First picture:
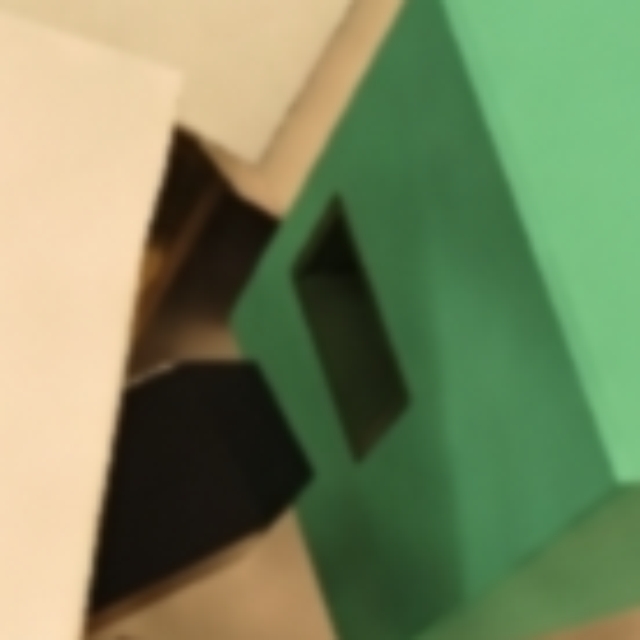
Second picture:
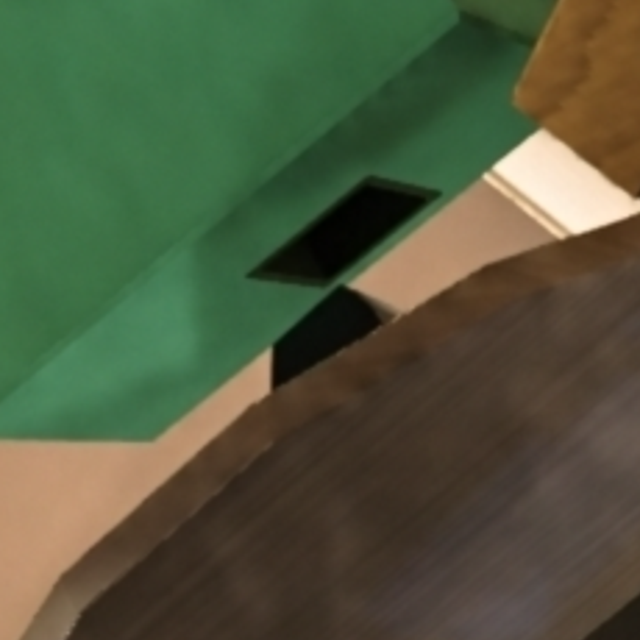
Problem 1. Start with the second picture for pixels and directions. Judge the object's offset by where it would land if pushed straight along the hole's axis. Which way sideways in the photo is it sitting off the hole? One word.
left
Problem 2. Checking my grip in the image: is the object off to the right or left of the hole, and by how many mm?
Left, 4 mm
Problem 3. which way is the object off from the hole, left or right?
left
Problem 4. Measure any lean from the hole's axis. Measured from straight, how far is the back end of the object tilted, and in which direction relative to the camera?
10.7°, toward the camera
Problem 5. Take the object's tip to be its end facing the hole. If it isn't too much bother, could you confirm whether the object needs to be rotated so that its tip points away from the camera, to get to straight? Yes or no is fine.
No
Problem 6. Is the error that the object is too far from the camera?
No
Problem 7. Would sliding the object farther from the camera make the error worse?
No
